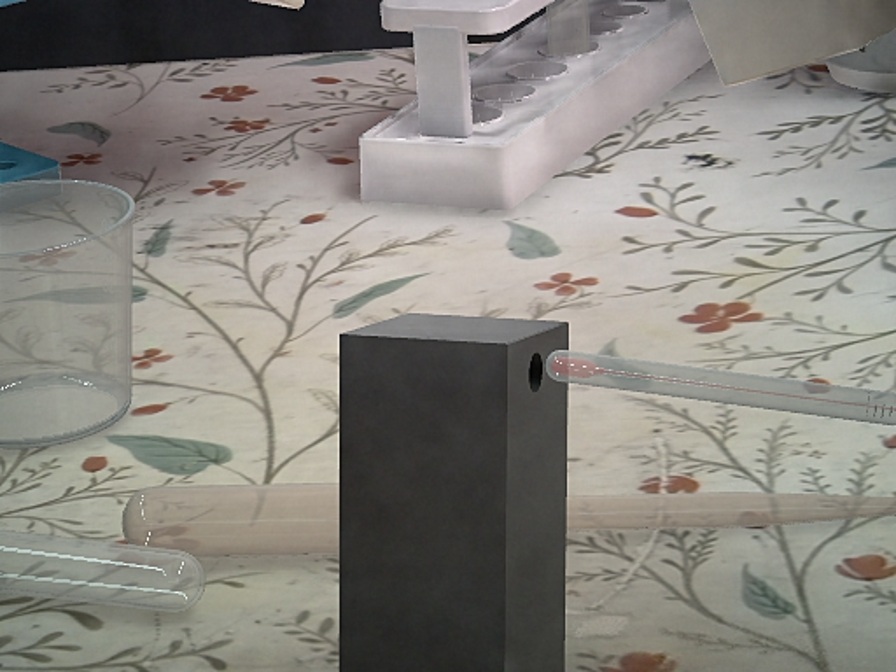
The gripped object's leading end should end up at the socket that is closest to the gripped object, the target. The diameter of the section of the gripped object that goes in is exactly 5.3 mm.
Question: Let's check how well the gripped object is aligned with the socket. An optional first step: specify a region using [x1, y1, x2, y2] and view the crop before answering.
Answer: [450, 220, 710, 480]
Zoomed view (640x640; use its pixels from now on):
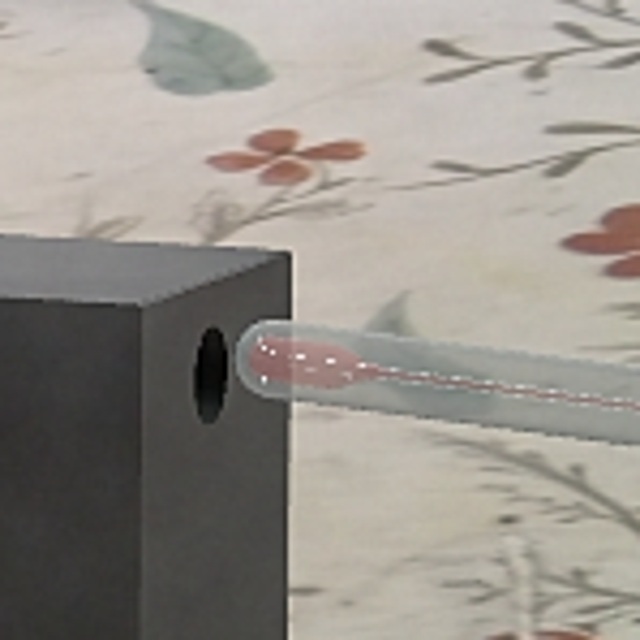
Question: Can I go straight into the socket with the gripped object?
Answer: No. Swing the gripped object's tail end 4° toward the top of the picture and 2° to the near side, pivoting on its leading end. Move the gripped object 1.6 mm toward the bottom of the picture and 4.8 mm to the far side. Then slide it straight in.
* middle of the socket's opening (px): [211, 375]
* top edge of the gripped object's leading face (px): [241, 319]
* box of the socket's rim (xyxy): [194, 325, 227, 425]
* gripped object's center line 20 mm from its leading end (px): [520, 391]
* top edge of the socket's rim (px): [214, 325]
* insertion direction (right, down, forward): [-0.93, -0.05, 0.36]
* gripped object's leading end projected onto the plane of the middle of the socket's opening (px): [189, 351]
